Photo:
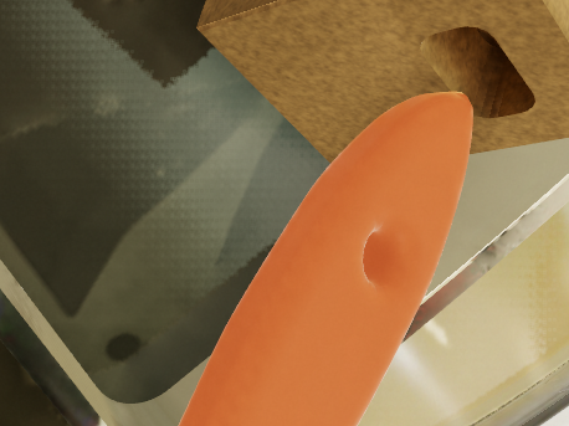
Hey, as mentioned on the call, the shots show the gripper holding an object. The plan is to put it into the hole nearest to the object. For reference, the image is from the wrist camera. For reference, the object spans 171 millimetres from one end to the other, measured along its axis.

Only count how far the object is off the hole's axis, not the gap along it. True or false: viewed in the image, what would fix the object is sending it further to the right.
True

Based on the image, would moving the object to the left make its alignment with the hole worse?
Yes

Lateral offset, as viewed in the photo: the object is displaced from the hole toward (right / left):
Left

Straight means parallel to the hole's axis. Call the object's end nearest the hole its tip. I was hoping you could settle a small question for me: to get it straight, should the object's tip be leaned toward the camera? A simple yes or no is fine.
Yes

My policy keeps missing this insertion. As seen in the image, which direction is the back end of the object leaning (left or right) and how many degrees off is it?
Left, 12 degrees

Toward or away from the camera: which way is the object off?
Away from the camera
